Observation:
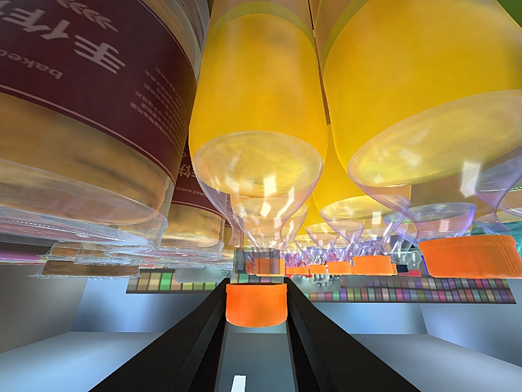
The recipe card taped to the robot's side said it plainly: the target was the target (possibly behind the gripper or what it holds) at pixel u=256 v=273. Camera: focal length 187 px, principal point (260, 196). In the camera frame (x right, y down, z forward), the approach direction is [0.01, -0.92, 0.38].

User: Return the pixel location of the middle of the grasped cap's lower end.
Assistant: (256, 283)
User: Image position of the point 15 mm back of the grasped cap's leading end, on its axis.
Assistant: (256, 317)
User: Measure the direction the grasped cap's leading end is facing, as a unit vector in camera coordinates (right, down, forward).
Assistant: [0.00, -0.92, 0.38]
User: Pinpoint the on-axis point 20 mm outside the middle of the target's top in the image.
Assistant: (255, 317)
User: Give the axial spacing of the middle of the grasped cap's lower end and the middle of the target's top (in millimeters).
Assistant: 4.7 mm
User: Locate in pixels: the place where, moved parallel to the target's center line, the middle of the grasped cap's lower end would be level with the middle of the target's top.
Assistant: (256, 273)
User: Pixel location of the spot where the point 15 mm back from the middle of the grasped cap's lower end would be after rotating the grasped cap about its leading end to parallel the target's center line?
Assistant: (256, 317)
